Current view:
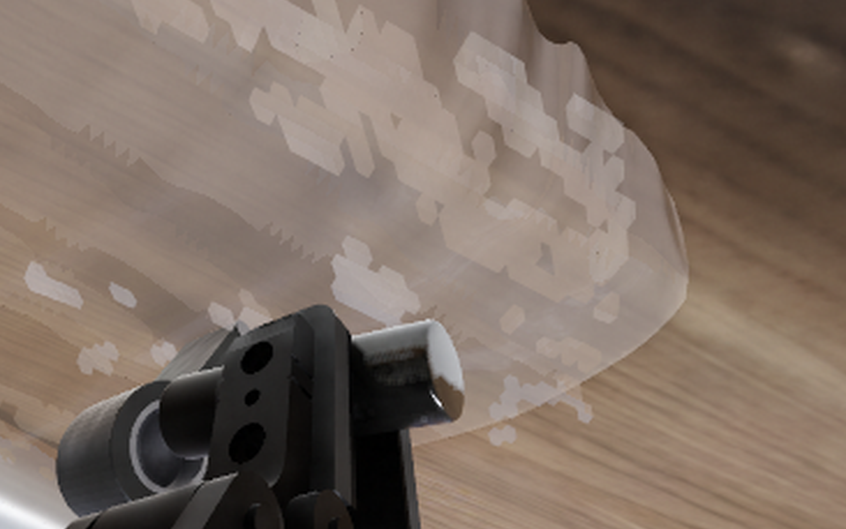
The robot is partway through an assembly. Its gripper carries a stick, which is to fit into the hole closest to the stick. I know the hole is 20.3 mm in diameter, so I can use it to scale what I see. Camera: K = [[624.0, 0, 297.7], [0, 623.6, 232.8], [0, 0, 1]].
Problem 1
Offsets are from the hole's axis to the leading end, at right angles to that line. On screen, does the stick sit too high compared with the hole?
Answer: Yes

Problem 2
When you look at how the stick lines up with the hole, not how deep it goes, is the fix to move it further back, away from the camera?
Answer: Yes

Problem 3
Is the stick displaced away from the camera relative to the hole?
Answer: No

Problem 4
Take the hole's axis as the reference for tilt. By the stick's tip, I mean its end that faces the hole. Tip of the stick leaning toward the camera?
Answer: Yes

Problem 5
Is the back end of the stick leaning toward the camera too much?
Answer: No

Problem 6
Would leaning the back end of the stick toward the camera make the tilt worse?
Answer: No

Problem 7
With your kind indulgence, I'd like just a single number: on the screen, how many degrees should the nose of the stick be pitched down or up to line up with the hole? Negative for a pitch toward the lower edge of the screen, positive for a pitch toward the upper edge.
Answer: -5.0°
